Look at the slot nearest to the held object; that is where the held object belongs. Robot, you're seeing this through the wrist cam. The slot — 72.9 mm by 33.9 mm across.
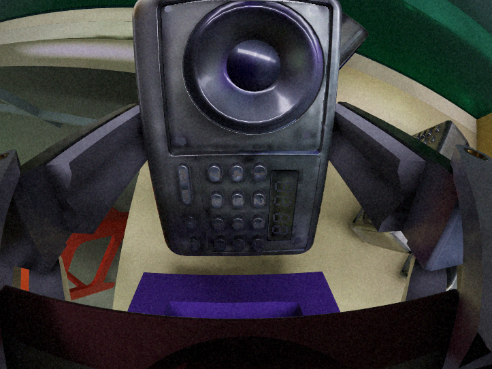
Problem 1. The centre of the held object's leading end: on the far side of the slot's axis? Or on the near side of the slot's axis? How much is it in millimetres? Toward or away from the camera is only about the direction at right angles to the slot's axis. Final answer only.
28.9 mm to the far side

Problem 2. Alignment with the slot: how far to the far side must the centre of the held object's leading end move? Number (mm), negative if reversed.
-28.9

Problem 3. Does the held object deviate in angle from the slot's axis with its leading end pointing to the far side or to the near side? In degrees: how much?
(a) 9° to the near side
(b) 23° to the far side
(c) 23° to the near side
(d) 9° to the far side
d

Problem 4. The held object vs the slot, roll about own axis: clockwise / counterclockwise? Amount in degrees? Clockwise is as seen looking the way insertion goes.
1° clockwise

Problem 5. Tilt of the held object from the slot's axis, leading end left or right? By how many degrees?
2° right

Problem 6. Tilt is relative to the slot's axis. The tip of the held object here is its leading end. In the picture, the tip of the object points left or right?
right

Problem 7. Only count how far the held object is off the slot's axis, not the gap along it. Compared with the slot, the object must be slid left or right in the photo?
Left

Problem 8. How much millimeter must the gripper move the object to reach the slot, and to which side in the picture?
3.6 mm to the left
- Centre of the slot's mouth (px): (233, 326)
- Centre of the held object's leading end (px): (239, 239)
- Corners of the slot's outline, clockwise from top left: (167, 300), (298, 300), (313, 349), (154, 350)
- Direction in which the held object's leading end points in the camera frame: [0.00, 0.85, 0.52]
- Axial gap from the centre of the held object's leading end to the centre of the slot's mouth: 33.9 mm
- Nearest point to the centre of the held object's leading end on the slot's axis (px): (231, 275)
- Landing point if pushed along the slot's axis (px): (239, 288)
